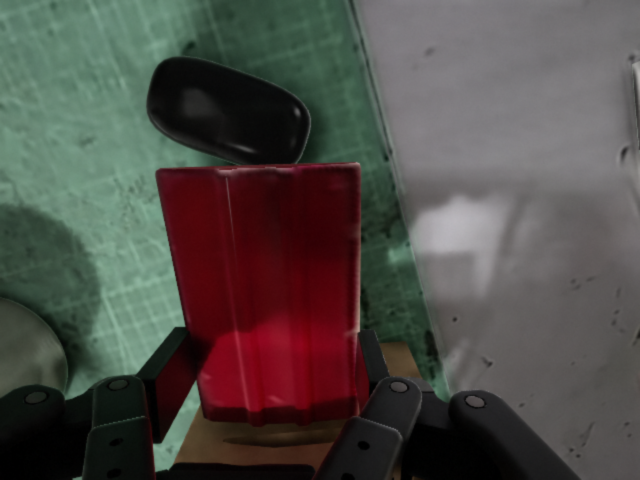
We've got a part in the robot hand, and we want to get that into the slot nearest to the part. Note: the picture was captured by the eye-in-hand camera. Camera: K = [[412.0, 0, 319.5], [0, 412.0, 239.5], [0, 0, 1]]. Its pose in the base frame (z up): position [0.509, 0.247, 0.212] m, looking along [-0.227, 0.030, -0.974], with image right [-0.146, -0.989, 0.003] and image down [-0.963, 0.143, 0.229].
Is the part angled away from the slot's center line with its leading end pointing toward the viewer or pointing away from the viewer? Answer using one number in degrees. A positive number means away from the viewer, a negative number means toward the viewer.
12
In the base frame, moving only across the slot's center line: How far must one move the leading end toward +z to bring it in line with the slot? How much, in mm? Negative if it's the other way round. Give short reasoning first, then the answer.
Move to the right ≈ 7.8 mm, along [-0.04, -0.99, -0.15]
Move away from the viewer ≈ -6.4 mm, along [0.01, 0.15, -0.99]
z: 7.8 × -0.15 + -6.4 × -0.99 = 5.2 mm
So: 5.2
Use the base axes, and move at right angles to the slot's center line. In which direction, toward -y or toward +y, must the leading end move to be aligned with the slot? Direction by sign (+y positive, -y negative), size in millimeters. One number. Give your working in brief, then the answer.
Move to the right ≈ 7.8 mm, along [-0.04, -0.99, -0.15]
Move away from the viewer ≈ -6.4 mm, along [0.01, 0.15, -0.99]
y: 7.8 × -0.99 + -6.4 × 0.15 = -8.7 mm
So: -8.7
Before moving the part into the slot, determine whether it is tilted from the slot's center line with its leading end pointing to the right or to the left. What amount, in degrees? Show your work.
Leading end at (281, 422)
50 mm back along its center line: (271, 318)
If it were straight, that would be at (264, 306)
The difference has a component of 5.3 px to the right
At about 2.8 px/mm, that's 5.3 / 2.8 = 1.9 mm
Its back end leans asin(1.9 / 50) = 2° that way, so its leading end points to the left
So: Left, 2°
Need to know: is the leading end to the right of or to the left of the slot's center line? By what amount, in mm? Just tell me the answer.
Left, 7.8 mm
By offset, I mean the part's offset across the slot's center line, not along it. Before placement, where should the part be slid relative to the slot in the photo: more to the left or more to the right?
It should be slid more to the right.
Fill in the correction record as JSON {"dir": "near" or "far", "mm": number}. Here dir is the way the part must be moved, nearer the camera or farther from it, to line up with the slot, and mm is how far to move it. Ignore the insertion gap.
{"dir": "near", "mm": 6.4}
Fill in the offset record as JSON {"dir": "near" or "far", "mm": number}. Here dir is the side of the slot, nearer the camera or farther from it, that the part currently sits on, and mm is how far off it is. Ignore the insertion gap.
{"dir": "far", "mm": 6.4}
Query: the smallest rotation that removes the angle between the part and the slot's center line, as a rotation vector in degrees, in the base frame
[0, 11, 4]
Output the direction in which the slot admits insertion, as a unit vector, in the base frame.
[-1.00, 0.04, 0.00]
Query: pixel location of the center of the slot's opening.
(303, 438)
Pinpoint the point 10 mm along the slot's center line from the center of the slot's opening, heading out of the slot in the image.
(300, 415)
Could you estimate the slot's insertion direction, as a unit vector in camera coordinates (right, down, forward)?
[0.10, 0.97, 0.23]
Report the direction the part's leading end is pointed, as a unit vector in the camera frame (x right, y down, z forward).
[0.03, 0.91, 0.41]
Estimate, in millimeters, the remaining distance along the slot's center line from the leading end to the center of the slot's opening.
4.0 mm
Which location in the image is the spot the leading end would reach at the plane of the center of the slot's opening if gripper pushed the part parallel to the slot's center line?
(282, 431)
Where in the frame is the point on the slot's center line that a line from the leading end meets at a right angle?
(302, 429)
